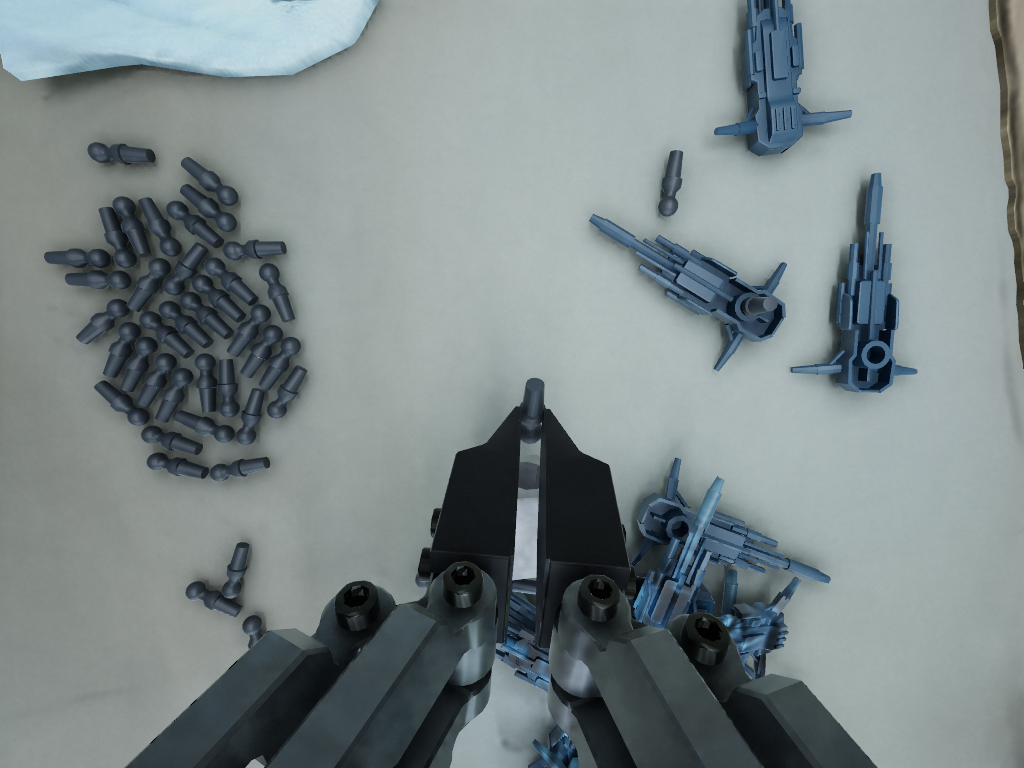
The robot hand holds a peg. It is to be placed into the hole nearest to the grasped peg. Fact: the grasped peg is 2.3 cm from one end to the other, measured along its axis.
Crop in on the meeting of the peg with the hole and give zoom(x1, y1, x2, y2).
zoom(450, 300, 670, 520)
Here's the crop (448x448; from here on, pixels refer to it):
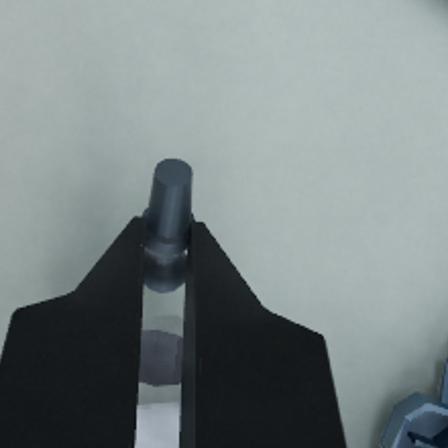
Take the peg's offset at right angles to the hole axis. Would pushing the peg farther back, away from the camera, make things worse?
Yes
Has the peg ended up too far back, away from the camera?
Yes
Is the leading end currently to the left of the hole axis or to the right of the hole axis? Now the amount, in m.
0.0005 m left
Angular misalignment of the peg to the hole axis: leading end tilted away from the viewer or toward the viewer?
away
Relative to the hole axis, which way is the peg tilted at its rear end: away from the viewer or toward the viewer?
toward
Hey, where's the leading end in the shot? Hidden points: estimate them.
(161, 282)
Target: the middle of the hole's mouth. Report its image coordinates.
(156, 356)
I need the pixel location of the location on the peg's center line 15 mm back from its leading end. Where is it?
(169, 214)
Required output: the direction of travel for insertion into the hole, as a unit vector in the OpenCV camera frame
[-0.08, 0.88, 0.46]
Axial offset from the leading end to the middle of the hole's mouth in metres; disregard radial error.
0.0124 m
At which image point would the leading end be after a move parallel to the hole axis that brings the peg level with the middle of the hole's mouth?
(153, 353)
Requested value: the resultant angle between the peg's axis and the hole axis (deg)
20
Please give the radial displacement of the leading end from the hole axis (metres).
0.0009
